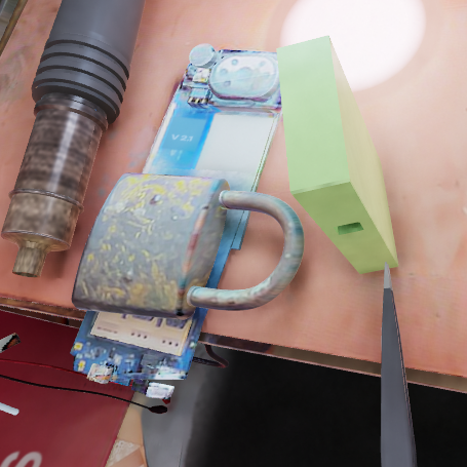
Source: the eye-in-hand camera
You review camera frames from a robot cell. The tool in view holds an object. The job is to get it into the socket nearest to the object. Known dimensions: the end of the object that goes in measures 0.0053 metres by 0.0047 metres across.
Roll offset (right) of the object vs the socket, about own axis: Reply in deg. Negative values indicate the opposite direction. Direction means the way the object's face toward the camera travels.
-3

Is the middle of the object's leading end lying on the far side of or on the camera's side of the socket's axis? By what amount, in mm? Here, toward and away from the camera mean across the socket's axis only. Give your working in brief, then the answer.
Leading end at [386, 263], socket at [348, 228]
Gap along the axis ≈ 11.7 mm
Pushed straight in, it lands at [379, 221]
Its miss has a component of 2.1 px towards the camera
Scale that way ≈ 1.37 px/mm
Offset = 2.1 / 1.37 = 1.5 mm
Final answer: Camera's side, 1.5 mm

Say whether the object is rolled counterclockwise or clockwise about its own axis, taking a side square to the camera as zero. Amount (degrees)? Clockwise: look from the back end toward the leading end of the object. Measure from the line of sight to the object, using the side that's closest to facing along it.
Counterclockwise, 12 degrees

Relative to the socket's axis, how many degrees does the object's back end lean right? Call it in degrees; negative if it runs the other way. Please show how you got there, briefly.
Leading end at [386, 263]
30 mm back along its center line: [393, 384]
If it were straight, that would be at [406, 383]
The difference has a component of 12.5 px left
At about 4.24 px/mm, that's 12.5 / 4.24 = 2.9 mm
Its back end leans asin(2.9 / 30) = 6° that way, so its leading end points right
Final answer: -6
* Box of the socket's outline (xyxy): [332, 221, 364, 235]
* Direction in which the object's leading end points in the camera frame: [-0.04, -0.92, 0.40]
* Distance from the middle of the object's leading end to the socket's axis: 8.6 mm
